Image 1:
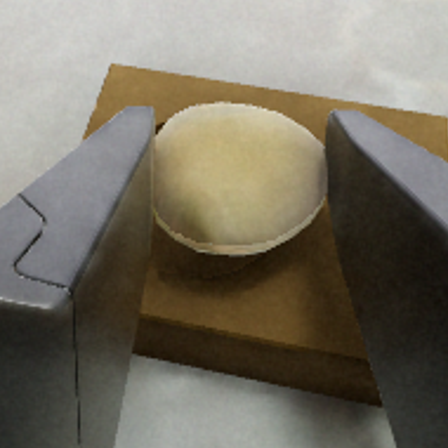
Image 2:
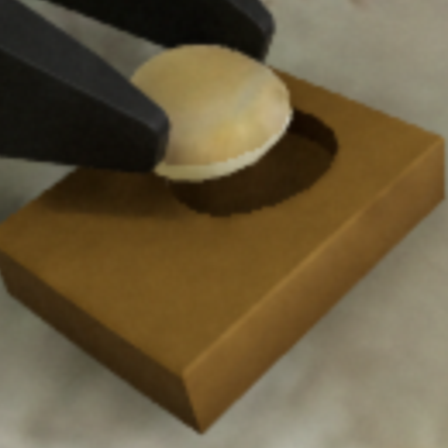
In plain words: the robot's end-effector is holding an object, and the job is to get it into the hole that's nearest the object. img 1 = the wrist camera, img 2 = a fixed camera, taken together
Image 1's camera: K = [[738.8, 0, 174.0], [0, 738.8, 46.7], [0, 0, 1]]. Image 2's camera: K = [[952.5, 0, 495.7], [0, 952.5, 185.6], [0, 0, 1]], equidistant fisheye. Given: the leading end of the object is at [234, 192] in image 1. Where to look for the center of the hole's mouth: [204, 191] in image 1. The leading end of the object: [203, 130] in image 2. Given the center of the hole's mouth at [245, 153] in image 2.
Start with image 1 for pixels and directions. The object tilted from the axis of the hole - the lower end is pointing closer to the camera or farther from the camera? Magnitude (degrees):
8 degrees closer
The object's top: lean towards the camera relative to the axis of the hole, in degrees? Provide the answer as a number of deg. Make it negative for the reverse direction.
-8
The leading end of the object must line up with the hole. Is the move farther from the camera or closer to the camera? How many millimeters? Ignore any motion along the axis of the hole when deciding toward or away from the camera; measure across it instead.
4 mm farther
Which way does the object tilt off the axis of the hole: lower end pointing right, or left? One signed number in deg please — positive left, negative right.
-1
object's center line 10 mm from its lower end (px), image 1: [238, 145]
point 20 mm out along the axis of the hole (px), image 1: [209, 112]
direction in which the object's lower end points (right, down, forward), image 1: [-0.01, 0.80, 0.60]
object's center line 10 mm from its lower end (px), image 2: [202, 81]
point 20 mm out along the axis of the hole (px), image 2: [230, 52]
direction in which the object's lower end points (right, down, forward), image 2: [-0.17, 0.72, 0.67]
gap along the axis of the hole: 6 mm
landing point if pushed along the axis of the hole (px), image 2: [209, 161]
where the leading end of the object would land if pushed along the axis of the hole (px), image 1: [231, 215]
